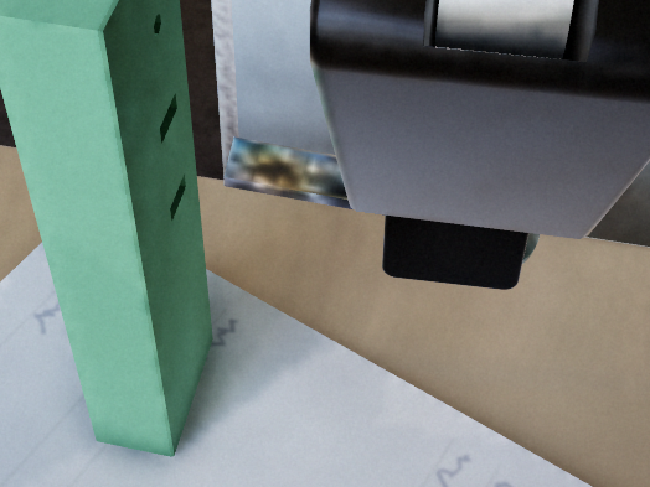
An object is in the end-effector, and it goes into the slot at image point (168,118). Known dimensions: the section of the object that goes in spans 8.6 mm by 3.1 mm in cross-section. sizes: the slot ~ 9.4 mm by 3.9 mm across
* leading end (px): [228, 161]
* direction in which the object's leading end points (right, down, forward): [-0.98, -0.18, 0.03]
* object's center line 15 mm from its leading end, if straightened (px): [314, 175]
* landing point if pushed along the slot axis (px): [153, 148]
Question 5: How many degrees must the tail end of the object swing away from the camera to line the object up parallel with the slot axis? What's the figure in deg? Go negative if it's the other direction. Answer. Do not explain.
-6
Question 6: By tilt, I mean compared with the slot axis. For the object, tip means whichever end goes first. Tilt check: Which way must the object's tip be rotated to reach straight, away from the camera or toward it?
The tip must be rotated 6° away from the camera.
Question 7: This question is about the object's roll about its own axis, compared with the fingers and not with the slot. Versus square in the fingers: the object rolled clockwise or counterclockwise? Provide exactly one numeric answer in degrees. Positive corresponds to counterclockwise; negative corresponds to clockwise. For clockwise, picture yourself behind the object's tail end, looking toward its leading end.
9
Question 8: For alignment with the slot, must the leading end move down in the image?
no
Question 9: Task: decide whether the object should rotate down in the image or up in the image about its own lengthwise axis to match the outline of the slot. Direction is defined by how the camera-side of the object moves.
up
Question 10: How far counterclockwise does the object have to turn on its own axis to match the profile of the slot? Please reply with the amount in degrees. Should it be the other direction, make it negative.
-10
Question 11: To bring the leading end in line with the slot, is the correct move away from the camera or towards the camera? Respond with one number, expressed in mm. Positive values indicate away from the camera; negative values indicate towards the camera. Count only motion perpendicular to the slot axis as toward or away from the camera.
6.3
